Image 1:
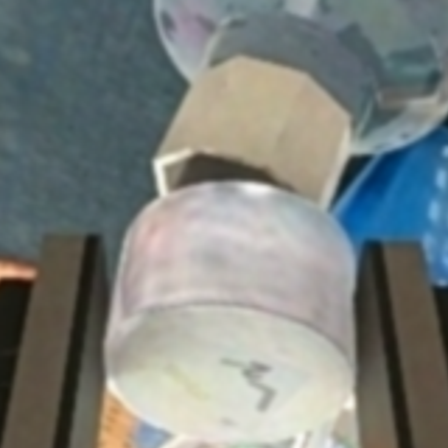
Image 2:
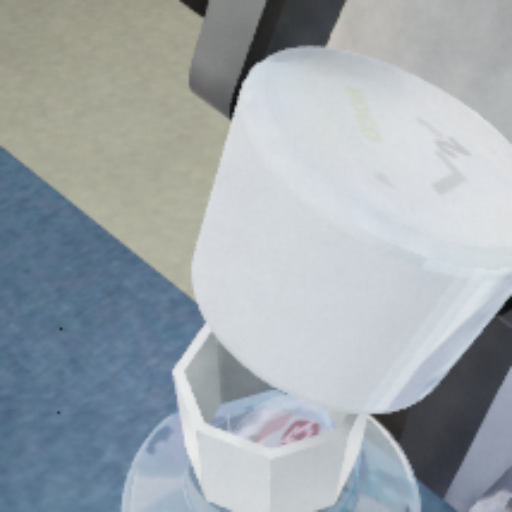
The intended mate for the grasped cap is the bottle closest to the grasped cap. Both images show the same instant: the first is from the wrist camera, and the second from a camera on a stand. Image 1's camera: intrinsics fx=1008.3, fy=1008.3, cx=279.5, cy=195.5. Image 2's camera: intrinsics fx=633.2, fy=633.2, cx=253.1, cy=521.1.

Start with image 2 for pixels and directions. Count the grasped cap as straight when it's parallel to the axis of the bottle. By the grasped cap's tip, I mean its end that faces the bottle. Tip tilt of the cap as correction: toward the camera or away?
As correction, the tip should be tilted 4° away from the camera.

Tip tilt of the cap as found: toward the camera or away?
As found, the tip is tilted 4° toward the camera.

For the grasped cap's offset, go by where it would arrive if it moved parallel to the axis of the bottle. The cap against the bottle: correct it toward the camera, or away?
toward the camera

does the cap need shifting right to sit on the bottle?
no

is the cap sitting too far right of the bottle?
yes

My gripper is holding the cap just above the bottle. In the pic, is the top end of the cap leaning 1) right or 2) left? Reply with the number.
1
